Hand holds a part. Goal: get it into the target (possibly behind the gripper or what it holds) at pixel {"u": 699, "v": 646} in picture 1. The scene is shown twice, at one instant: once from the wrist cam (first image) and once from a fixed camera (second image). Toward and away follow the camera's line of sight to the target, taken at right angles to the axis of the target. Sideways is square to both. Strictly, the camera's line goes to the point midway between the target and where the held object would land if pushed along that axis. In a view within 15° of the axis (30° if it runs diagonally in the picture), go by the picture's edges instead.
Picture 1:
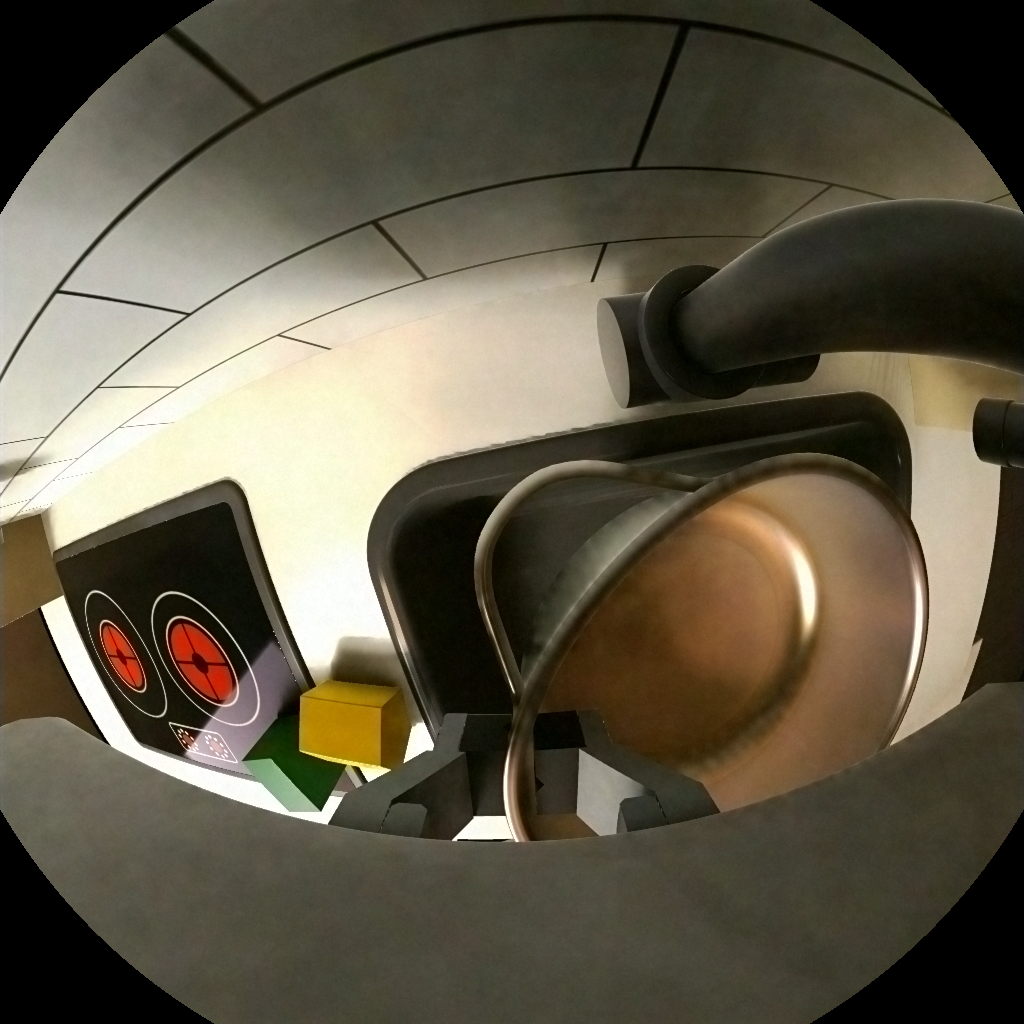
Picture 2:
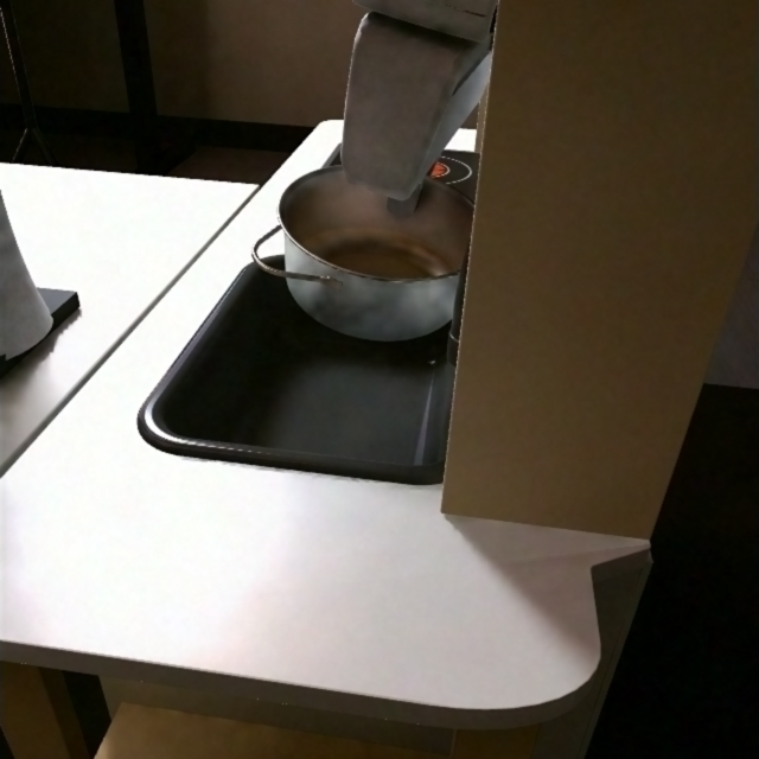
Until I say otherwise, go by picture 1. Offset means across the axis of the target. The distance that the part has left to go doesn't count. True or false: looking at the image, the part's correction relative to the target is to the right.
True

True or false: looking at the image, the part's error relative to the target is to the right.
False

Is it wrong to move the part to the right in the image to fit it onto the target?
No

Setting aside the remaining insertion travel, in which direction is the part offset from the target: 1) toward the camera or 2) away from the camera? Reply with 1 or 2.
1

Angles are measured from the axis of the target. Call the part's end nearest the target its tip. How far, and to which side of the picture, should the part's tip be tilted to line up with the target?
12° to the right

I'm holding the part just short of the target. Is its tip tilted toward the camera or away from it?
Away from the camera.
